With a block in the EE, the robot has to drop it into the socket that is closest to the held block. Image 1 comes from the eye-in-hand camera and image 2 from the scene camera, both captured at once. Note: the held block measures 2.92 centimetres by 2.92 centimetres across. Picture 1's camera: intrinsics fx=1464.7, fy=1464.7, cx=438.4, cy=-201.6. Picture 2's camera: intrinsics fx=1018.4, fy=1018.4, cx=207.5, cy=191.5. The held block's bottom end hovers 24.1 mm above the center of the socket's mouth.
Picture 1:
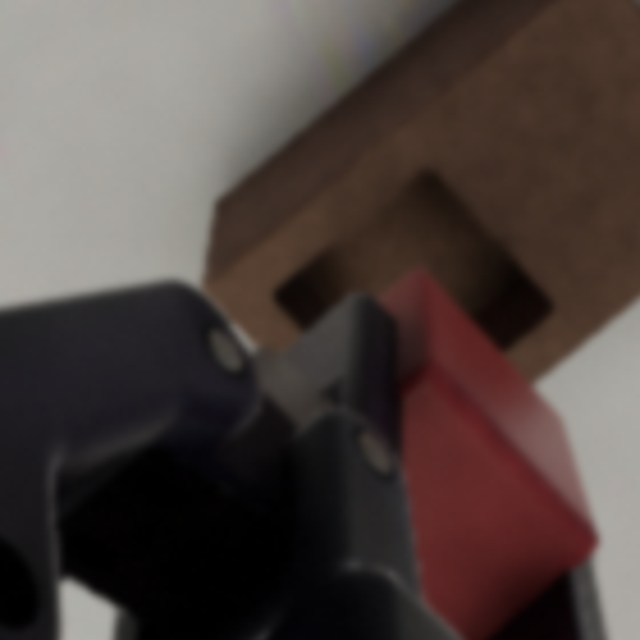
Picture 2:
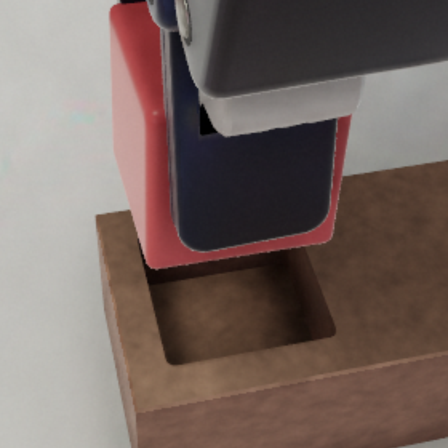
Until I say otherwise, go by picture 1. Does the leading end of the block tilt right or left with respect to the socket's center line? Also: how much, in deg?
Right, 1°

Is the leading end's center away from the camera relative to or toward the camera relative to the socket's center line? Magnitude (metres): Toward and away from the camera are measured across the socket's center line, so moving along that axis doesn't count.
Away, 0.003 m

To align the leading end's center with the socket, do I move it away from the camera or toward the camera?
Toward

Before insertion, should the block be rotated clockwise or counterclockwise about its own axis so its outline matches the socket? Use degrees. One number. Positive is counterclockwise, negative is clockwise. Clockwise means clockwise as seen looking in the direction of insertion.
-2

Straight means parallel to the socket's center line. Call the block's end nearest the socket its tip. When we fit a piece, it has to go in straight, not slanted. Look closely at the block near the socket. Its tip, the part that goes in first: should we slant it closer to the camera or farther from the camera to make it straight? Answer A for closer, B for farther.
A

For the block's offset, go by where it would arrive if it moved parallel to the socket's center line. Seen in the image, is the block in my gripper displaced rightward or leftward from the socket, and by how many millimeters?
Leftward, 3 mm

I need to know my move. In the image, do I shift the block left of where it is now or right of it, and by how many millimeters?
Right of it, 3 mm

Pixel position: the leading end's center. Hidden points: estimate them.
[409, 415]

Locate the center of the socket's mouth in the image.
[414, 302]

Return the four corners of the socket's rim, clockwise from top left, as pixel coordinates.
[268, 295], [427, 163], [558, 308], [401, 436]

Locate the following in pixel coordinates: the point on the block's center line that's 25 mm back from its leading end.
[418, 523]

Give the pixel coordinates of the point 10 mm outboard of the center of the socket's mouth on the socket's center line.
[419, 337]

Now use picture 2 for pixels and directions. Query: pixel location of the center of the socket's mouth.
[233, 283]

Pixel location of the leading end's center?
[217, 197]

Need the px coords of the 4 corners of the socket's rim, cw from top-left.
[136, 234], [290, 210], [339, 335], [167, 367]

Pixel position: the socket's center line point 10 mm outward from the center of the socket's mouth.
[235, 246]

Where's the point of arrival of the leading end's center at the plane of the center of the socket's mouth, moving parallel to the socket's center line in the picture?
[214, 290]

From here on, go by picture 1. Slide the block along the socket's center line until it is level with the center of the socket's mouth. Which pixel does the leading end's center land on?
[399, 321]

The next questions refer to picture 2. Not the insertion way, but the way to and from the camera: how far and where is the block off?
2 mm too close to the camera
